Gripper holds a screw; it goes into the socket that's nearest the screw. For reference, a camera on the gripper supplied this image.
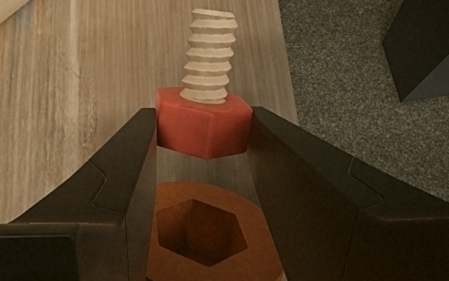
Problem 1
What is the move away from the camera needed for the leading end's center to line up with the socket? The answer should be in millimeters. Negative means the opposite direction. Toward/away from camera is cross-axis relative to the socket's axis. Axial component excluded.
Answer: +13
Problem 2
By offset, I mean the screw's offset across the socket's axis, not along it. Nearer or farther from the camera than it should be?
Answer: nearer
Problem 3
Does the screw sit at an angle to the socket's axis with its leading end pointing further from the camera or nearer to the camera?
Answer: Nearer
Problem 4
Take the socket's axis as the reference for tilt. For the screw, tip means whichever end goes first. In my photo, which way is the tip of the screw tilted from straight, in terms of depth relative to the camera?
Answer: Toward the camera
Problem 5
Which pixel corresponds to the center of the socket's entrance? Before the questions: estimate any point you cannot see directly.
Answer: (199, 228)
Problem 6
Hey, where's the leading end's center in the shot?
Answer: (196, 140)
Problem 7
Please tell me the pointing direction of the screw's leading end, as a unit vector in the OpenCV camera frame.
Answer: [-0.12, 0.97, 0.19]
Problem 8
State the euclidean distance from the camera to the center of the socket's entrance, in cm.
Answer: 14.2 cm
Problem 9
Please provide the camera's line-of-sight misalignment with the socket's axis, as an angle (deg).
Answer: 52.6
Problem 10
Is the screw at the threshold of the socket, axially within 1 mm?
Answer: No
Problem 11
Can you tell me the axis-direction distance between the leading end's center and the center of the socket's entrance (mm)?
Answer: 38
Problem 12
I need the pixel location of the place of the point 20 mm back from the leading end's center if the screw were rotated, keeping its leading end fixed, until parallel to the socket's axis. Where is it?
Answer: (206, 70)
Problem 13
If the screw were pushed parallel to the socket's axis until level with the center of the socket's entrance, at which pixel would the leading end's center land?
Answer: (179, 253)
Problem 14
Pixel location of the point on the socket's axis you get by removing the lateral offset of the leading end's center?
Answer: (216, 124)
